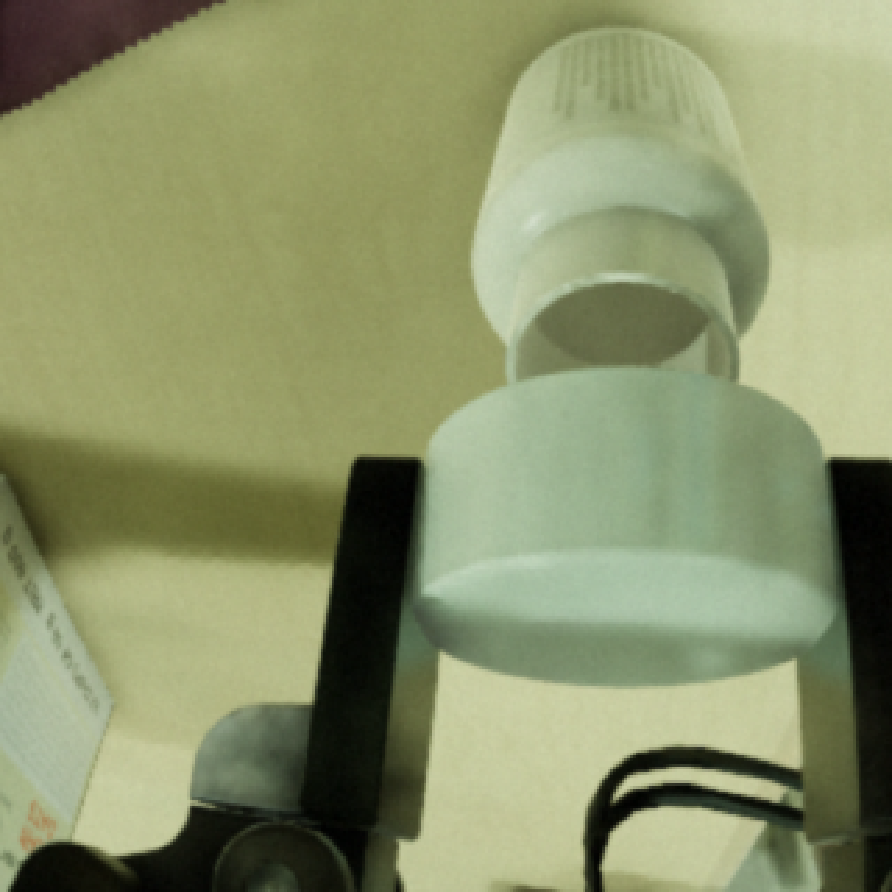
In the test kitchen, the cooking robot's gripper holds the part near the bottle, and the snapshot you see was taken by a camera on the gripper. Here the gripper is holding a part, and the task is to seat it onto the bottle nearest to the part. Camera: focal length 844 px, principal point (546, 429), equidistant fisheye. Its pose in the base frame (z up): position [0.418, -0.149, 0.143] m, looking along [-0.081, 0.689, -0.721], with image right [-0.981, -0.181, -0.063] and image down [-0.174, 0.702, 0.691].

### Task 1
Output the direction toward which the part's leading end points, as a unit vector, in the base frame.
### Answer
[0.06, -0.25, -0.97]
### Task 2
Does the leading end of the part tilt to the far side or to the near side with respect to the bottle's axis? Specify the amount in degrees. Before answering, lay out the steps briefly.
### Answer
If it were straight, the part would be seen about 47° from end-on
It's seen about 62° from end-on
Its rear end leans 62 - 47 = 15° to the far side, so its leading end points to the near side
So: near side, 15°
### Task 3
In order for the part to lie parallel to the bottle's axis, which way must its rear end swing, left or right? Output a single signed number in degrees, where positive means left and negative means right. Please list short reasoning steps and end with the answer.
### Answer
Leading end at (624, 480)
10 mm back along its center line: (624, 563)
If it were straight, that would be at (624, 550)
The difference has a component of 0.3 px left
At about 9.55 px/mm, that's 0.3 / 9.55 = 0.0 mm
Its rear end leans asin(0.0 / 10) = 0° that way
So: 0
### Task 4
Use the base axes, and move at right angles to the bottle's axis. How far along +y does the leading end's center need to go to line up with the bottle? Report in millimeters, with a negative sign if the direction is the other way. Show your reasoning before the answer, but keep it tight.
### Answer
Move right ≈ -0.2 mm, along [-0.97, -0.25, 0.00]
Move to the far side ≈ 8.8 mm, along [-0.25, 0.97, 0.00]
y: -0.2 × -0.25 + 8.8 × 0.97 = 8.6 mm
So: 8.6
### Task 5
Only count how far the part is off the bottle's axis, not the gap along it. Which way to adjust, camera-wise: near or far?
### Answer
Far.
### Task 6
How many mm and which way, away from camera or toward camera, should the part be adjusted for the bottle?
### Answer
8.8 mm away from the camera.
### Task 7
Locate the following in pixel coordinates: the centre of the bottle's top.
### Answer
(622, 372)
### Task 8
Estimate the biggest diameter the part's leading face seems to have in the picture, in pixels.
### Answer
398 px
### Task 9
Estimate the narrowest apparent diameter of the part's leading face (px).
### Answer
191 px
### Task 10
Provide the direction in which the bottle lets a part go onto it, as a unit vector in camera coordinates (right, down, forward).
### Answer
[0.06, -0.69, 0.72]
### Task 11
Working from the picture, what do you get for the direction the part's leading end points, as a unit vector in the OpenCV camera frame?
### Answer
[0.05, -0.86, 0.52]
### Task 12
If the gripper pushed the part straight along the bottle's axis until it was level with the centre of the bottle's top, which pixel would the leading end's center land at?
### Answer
(623, 323)
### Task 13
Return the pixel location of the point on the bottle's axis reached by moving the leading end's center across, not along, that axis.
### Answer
(623, 530)
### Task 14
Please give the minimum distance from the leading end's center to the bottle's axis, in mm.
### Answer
8.8 mm
